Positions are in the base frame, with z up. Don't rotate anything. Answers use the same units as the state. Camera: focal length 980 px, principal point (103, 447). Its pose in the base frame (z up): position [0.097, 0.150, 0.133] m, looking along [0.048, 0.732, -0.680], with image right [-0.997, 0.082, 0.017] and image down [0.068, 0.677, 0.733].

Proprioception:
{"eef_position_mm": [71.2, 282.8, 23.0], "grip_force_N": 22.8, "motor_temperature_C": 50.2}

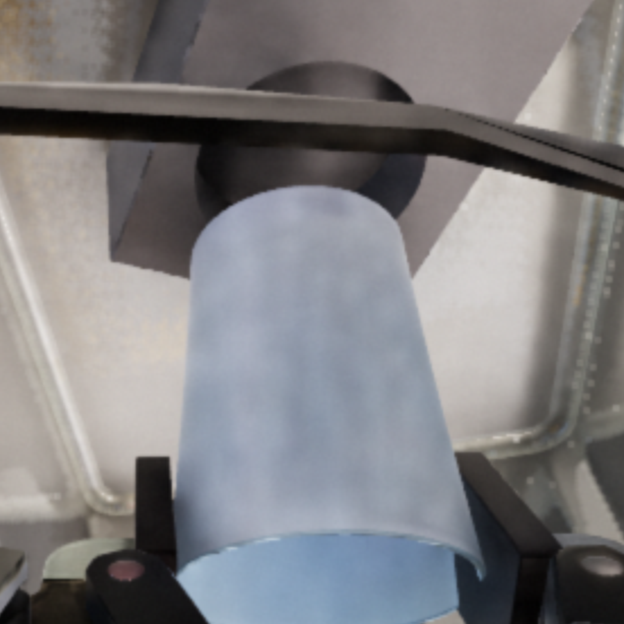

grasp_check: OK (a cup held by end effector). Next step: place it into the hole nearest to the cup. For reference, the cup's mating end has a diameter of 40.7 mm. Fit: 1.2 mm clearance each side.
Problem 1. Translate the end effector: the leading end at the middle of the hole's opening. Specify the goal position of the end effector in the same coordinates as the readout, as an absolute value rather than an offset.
[67.4, 272.4, 11.8]
